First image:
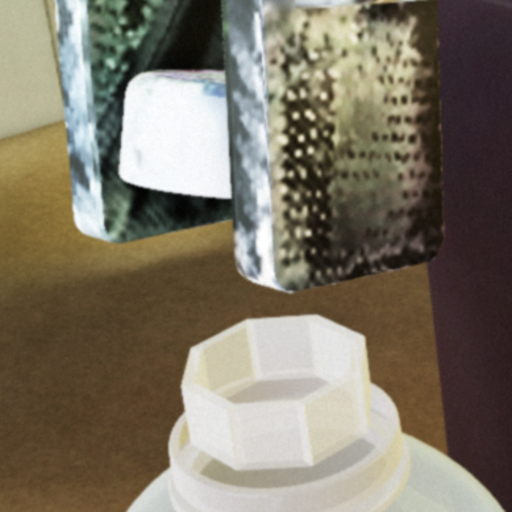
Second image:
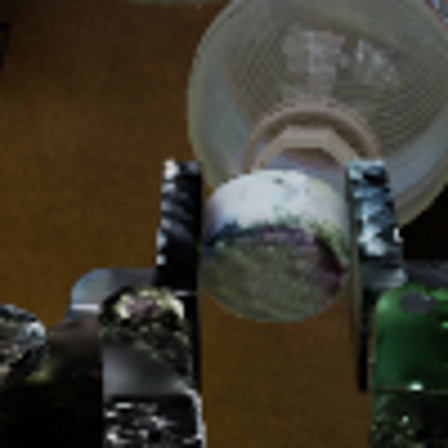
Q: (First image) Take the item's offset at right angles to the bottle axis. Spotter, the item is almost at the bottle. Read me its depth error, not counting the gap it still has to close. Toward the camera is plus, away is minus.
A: +3.4 mm
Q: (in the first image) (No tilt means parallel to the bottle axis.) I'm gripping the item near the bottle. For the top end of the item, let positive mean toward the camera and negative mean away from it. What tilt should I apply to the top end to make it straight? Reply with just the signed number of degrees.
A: 17.1
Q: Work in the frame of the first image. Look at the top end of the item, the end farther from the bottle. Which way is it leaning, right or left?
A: Right
